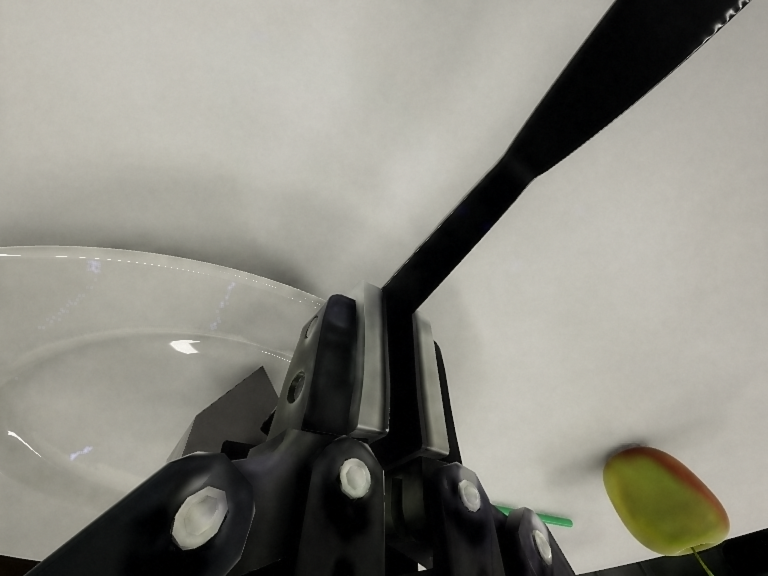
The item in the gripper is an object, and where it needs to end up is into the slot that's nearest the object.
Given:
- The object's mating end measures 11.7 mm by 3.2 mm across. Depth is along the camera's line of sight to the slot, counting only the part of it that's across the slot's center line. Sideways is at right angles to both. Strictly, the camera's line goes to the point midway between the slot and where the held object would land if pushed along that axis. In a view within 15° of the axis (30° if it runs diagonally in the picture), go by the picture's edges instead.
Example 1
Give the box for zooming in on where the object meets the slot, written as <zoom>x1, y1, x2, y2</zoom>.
<zoom>200, 390, 340, 530</zoom>
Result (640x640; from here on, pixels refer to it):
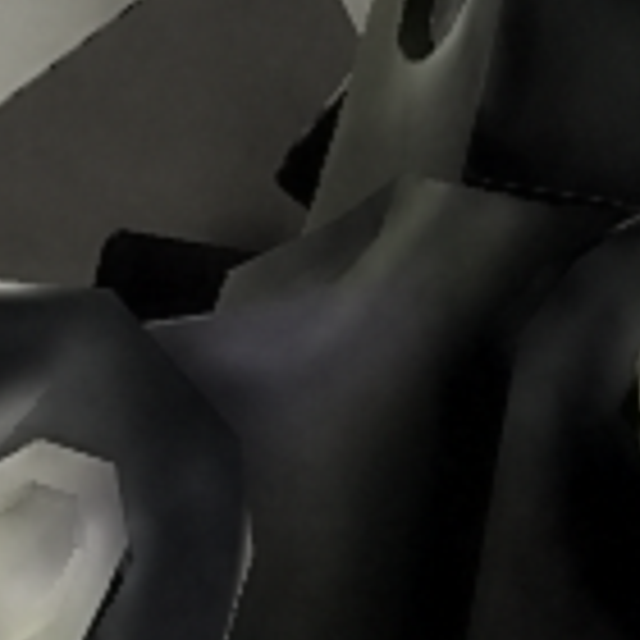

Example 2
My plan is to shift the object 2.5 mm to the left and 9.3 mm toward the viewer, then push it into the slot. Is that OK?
Not yet. Roll the object 22° anticlockwise, as seen from its rear end. Then make that move, and push it straight in.
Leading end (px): x=336, y=204
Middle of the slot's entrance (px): x=207, y=298
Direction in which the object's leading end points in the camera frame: [-0.59, 0.69, 0.43]
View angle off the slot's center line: 30°
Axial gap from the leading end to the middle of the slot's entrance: 4.2 mm
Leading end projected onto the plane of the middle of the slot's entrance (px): x=312, y=229
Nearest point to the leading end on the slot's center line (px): x=231, y=271
